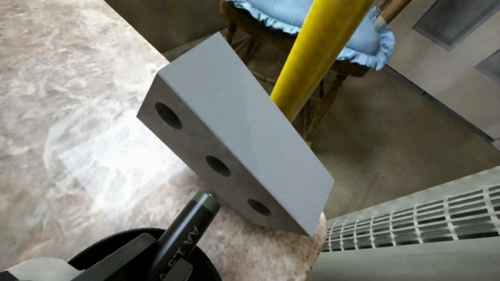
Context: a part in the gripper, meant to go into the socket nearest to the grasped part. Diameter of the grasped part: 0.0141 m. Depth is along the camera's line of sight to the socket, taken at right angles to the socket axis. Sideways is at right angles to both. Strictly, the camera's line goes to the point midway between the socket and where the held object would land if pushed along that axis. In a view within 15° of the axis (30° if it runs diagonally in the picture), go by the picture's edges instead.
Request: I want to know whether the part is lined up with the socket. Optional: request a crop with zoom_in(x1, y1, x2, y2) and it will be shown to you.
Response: zoom_in(90, 91, 280, 281)
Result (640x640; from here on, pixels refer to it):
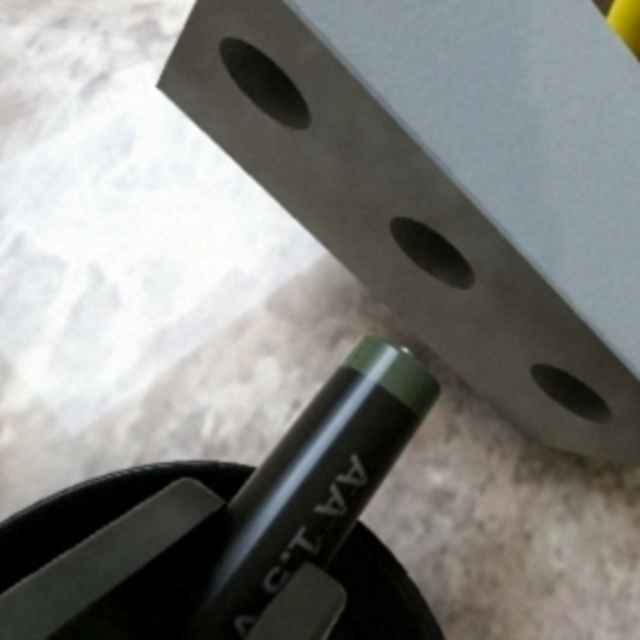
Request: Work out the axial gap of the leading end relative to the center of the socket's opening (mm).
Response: 12.3 mm
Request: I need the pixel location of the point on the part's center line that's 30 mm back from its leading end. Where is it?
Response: (258, 562)
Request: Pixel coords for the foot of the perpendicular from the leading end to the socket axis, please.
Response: (377, 320)
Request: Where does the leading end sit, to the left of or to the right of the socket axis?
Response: right
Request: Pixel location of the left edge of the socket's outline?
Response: (390, 221)
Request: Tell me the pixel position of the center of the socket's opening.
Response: (431, 254)
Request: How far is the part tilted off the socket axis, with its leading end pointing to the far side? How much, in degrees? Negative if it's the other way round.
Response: -1
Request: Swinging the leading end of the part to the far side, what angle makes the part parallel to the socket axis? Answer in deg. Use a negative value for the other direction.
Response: 1
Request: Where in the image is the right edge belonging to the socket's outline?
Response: (473, 286)
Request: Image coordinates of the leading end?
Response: (408, 355)
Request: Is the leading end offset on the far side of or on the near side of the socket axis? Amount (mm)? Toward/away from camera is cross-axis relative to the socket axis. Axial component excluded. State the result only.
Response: far side, 5.1 mm
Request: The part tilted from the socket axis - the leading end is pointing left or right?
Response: left
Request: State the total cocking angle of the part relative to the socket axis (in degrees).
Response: 2°
